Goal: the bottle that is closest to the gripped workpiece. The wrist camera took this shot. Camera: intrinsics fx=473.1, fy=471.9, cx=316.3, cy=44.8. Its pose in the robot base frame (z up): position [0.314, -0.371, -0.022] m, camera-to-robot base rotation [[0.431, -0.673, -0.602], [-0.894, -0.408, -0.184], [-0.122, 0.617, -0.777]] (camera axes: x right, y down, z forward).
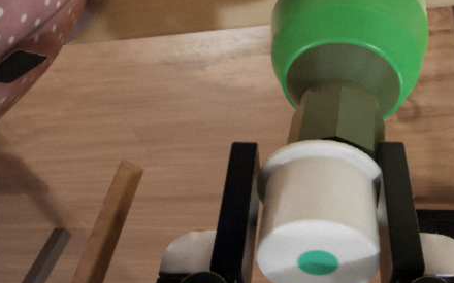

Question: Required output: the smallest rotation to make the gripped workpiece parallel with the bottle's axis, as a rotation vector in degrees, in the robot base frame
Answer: [-1, -7, 0]

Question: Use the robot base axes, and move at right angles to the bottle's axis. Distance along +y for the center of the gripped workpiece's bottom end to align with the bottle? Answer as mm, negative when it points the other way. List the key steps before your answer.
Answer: Move right ≈ 2.9 mm, along [0.38, -0.93, 0.00]
Move to the far side ≈ -0.6 mm, along [-0.93, -0.38, 0.00]
y: 2.9 × -0.93 + -0.6 × -0.38 = -2.5 mm
Answer: -2.5

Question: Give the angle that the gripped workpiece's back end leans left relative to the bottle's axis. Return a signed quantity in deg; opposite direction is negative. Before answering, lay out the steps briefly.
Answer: Leading end at (321, 185)
20 mm back along its center line: (317, 250)
If it were straight, that would be at (311, 254)
The difference has a component of 5.5 px right
At about 4.08 px/mm, that's 5.5 / 4.08 = 1.3 mm
Its back end leans asin(1.3 / 20) = 4° that way, so its leading end points left
Answer: -4

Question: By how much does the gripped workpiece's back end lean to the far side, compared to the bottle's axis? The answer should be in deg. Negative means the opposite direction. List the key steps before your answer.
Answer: Leading end at (321, 185)
20 mm back along its center line: (317, 250)
If it were straight, that would be at (311, 254)
The difference has a component of 4.4 px to the near side
At about 2.06 px/mm, that's 4.4 / 2.06 = 2.1 mm
Its back end leans asin(2.1 / 20) = 6° that way, so its leading end points to the far side
Answer: -6

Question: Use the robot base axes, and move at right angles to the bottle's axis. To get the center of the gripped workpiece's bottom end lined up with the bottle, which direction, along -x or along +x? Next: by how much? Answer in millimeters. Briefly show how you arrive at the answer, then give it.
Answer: Move right ≈ 2.9 mm, along [0.38, -0.93, 0.00]
Move to the far side ≈ -0.6 mm, along [-0.93, -0.38, 0.00]
x: 2.9 × 0.38 + -0.6 × -0.93 = 1.7 mm
Answer: +x, 1.7 mm

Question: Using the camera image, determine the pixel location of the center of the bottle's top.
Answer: (333, 169)

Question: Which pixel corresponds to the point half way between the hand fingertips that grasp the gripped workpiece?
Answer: (318, 160)

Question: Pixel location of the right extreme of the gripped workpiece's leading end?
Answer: (385, 191)

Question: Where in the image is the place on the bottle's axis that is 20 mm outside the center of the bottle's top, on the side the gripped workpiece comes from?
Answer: (326, 233)

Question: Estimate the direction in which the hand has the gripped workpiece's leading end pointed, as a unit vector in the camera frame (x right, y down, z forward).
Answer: [0.05, -0.54, 0.84]

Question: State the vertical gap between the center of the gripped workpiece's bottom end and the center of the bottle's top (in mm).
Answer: 5.6 mm

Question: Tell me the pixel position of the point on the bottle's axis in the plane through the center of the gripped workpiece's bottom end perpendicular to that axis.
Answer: (331, 185)

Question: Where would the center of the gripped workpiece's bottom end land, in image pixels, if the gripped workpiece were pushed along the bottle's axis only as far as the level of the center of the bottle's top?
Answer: (323, 169)
